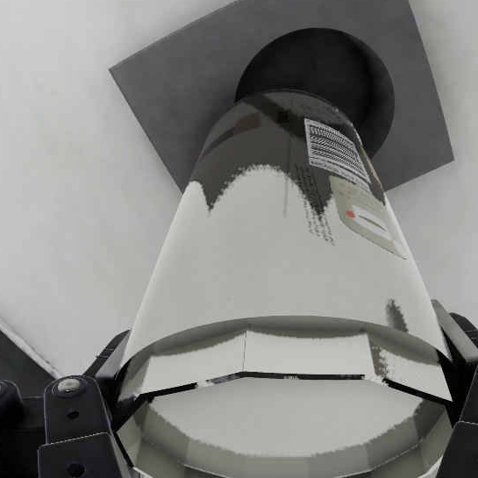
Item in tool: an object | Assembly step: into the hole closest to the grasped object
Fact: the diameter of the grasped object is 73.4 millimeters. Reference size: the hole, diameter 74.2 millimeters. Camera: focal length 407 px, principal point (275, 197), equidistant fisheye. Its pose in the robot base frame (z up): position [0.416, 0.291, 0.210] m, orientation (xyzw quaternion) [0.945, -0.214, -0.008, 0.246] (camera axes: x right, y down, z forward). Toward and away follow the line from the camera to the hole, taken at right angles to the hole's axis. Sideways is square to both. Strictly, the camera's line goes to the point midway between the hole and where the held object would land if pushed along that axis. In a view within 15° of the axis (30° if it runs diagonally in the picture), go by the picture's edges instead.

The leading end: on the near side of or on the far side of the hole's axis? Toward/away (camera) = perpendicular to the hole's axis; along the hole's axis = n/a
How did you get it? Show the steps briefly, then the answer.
Leading end at (283, 168), hole at (317, 109)
Gap along the axis ≈ 8.9 mm
Pushed straight in, it lands at (281, 161)
Its miss has a component of 32.8 px to the far side
Scale that way ≈ 2.04 px/mm
Offset = 32.8 / 2.04 = 16.1 mm
=> Far side

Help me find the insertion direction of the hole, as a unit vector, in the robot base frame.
[0.00, 0.00, -1.00]

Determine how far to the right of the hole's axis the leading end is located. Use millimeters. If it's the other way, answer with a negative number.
-24.6

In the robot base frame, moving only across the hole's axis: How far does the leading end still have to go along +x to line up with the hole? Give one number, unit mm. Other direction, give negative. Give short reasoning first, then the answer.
Move right ≈ 24.6 mm, along [1.00, -0.02, 0.00]
Move to the far side ≈ -16.1 mm, along [-0.02, -1.00, 0.00]
x: 24.6 × 1.0 + -16.1 × -0.02 = 24.9 mm
=> 24.9

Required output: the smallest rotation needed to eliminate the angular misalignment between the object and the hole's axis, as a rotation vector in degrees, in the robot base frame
[1, 6, 0]

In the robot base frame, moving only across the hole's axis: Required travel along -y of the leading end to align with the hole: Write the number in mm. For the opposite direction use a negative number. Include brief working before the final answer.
Move right ≈ 24.6 mm, along [1.00, -0.02, 0.00]
Move to the far side ≈ -16.1 mm, along [-0.02, -1.00, 0.00]
y: 24.6 × -0.02 + -16.1 × -1.0 = 15.6 mm
=> -15.6

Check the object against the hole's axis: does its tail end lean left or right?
Left

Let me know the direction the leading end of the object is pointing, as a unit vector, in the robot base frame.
[0.10, -0.01, -0.99]

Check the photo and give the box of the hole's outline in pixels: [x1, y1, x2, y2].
[234, 28, 394, 184]

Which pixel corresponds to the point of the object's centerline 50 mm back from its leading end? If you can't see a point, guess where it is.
(284, 233)

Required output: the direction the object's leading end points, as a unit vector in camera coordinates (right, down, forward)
[0.01, -0.50, 0.87]

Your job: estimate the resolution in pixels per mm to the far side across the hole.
2.1

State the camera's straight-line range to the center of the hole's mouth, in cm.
18.4 cm
